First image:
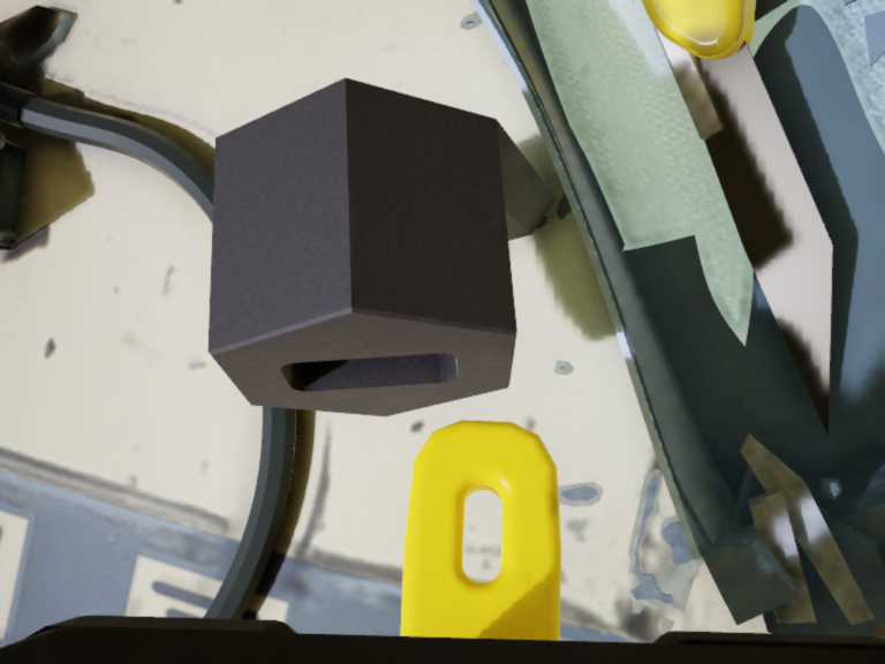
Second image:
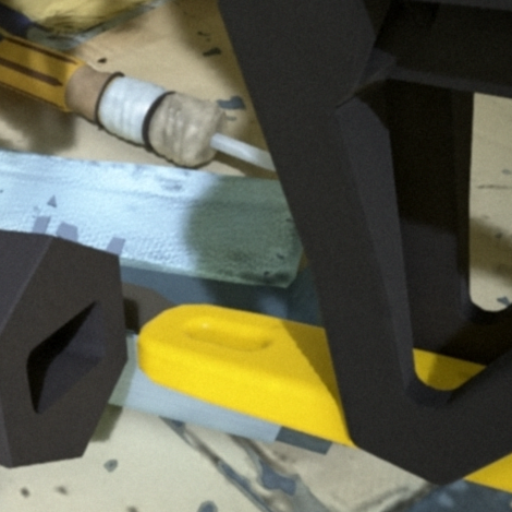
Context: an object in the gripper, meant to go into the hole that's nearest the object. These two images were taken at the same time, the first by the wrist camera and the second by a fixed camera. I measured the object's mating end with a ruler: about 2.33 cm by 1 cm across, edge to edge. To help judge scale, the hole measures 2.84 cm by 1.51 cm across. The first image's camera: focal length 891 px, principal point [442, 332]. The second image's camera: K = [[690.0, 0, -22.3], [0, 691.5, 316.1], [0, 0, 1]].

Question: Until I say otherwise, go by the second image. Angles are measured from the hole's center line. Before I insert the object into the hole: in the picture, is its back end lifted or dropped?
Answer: Dropped

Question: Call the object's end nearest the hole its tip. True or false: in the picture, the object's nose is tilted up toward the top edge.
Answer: True

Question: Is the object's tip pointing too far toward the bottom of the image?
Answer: No

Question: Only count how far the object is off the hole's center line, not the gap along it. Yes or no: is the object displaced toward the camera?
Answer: No

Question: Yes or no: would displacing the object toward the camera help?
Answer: Yes

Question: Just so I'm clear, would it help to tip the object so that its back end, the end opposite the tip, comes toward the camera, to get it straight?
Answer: No

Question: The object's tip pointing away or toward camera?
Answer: away

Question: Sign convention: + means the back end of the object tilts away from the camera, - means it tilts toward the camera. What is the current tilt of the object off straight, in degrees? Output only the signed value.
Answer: -5

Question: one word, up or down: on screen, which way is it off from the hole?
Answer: up

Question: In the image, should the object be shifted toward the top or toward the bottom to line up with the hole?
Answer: Toward the bottom

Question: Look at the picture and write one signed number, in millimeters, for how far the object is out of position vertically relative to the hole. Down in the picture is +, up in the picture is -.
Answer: -8.0 mm
